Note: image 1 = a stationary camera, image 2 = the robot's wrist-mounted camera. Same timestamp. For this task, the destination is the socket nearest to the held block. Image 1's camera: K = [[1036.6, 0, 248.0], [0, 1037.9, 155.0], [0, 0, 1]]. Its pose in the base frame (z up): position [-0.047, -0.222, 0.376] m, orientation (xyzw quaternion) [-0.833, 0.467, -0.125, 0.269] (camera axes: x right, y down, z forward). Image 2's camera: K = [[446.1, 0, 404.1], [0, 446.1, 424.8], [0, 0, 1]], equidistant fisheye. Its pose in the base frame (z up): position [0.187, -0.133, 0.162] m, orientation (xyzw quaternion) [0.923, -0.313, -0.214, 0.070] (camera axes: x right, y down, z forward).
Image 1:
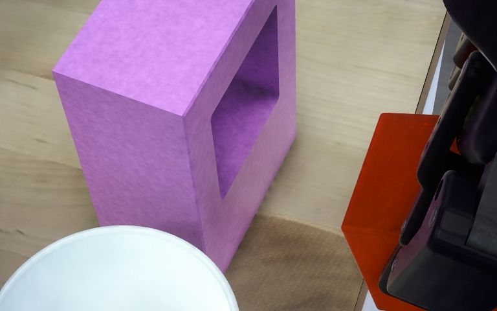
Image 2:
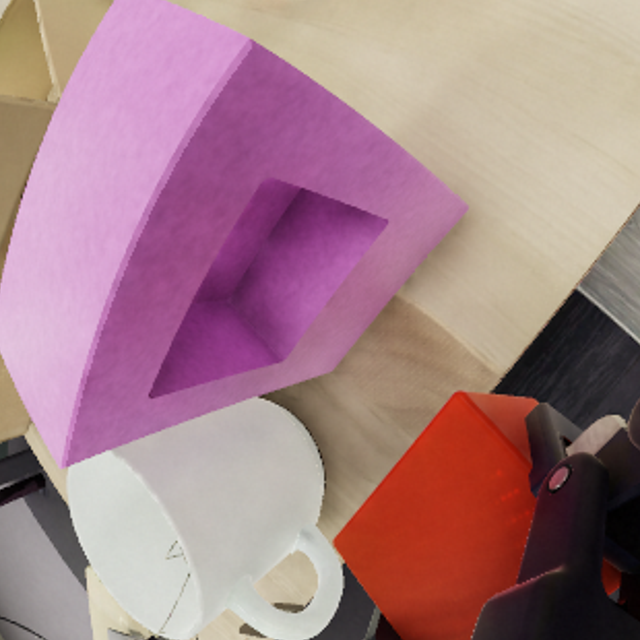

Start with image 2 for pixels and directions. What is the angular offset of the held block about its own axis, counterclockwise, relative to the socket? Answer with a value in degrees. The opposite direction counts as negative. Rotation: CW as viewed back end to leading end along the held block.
-1
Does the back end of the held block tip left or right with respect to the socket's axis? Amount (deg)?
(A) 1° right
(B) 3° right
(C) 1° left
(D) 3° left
D
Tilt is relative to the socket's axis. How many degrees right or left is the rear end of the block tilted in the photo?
3° left.
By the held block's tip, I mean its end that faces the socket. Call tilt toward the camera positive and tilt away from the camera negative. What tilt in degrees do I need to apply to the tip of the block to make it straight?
+20°
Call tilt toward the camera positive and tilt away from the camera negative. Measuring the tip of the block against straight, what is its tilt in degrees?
-20°
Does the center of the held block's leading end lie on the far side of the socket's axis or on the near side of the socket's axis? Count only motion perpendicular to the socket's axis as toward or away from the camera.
far side
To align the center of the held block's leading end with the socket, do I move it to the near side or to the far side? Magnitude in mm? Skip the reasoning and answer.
25.1 mm to the near side
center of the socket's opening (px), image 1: (248, 106)
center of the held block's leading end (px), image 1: (377, 212)
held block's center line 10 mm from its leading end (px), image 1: (403, 214)
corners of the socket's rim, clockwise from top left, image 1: (276, 3), (279, 97), (220, 204), (210, 116)
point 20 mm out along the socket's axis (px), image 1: (298, 123)
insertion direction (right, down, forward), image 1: [-0.91, -0.32, 0.27]
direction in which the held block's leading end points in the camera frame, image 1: [-0.88, -0.05, 0.47]
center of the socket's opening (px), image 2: (275, 296)
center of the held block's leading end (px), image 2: (439, 462)
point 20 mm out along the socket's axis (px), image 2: (331, 354)
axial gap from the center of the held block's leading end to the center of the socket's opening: 55.1 mm
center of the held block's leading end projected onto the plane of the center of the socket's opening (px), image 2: (304, 323)
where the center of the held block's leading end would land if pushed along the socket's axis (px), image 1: (239, 163)
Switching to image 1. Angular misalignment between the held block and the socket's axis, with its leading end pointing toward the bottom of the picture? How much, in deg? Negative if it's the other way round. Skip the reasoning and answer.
15
